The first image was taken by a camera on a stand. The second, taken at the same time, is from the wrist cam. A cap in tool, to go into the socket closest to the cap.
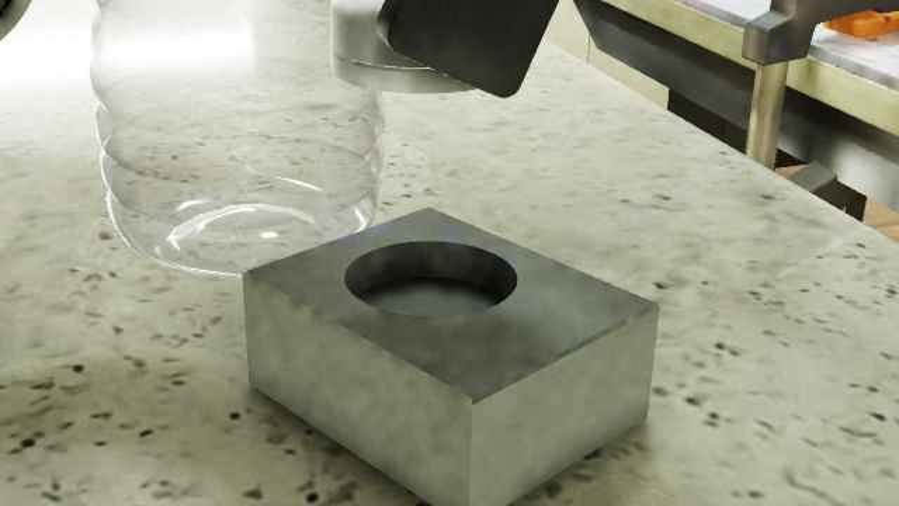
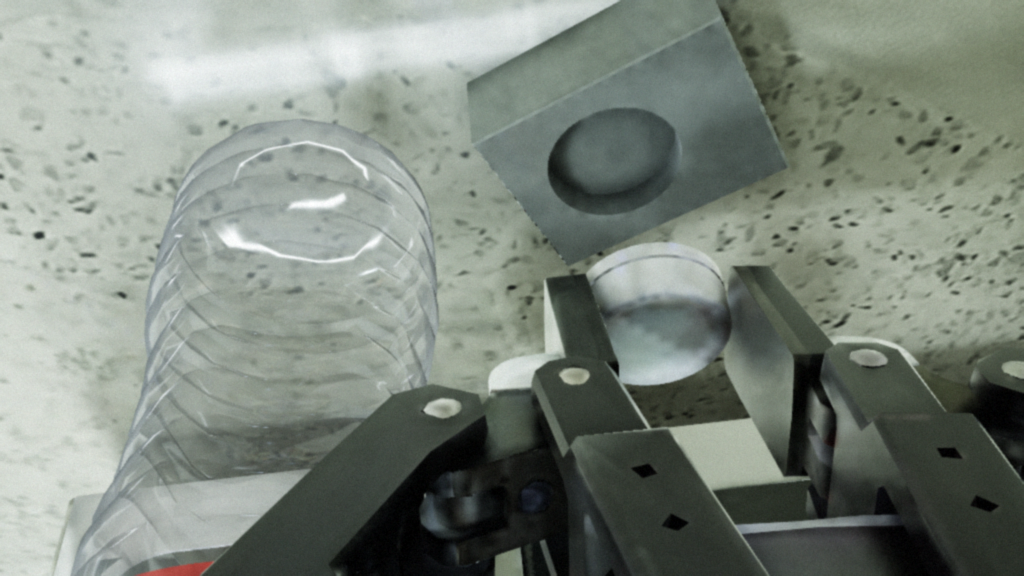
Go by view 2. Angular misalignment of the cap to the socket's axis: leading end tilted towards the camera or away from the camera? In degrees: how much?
0.0 deg
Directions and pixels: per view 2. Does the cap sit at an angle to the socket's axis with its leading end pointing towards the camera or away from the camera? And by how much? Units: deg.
0.0 deg
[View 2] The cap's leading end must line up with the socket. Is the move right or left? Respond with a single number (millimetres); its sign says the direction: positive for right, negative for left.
0
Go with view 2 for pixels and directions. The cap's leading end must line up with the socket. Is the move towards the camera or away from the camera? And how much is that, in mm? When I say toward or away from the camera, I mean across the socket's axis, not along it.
towards, 2 mm
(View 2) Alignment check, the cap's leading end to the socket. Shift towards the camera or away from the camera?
towards
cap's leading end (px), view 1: (423, 71)
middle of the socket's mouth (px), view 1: (431, 276)
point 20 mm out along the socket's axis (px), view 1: (433, 165)
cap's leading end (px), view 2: (647, 294)
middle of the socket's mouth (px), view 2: (614, 164)
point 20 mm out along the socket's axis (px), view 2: (630, 228)
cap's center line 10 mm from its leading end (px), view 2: (657, 335)
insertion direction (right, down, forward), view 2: [-0.08, -0.73, 0.68]
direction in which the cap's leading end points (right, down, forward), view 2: [-0.08, -0.73, 0.68]
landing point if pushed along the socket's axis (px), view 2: (617, 171)
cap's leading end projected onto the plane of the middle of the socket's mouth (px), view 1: (420, 279)
